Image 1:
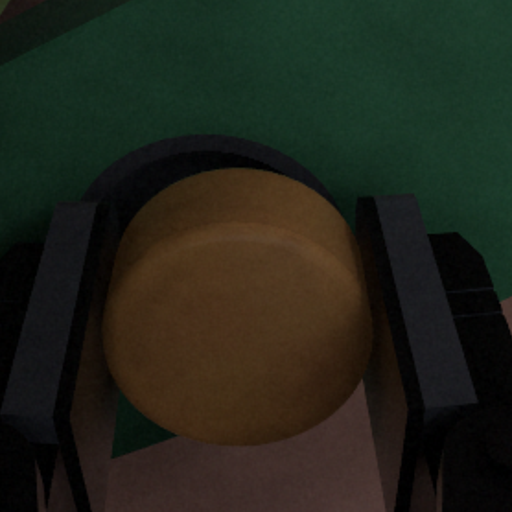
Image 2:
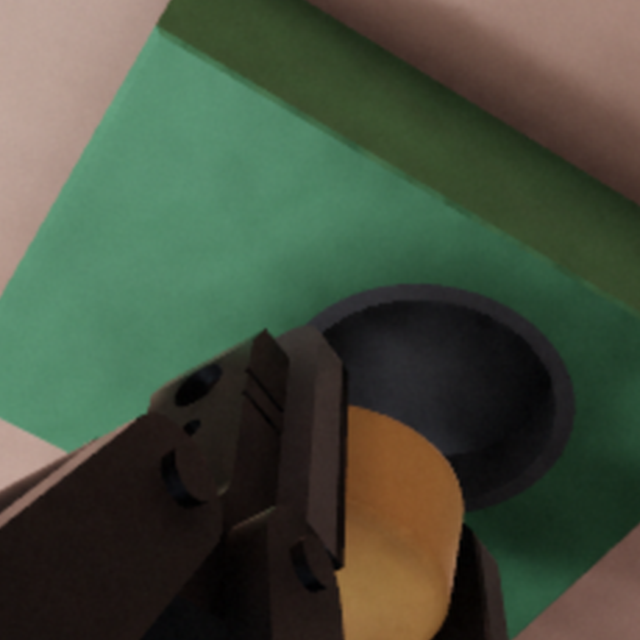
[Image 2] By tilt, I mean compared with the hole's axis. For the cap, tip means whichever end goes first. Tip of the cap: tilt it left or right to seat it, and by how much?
Left by 3°
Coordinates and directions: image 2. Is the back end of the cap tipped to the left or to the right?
left
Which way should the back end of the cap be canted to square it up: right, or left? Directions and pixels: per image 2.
It should be canted right.
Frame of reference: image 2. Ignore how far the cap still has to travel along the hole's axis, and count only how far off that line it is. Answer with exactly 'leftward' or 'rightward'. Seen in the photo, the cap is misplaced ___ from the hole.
leftward
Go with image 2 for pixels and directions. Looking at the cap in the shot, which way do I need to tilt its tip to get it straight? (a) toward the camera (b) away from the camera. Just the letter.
b
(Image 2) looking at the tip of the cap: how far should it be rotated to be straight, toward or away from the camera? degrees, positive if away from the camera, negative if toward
+3°
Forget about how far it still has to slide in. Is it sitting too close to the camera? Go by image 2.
No
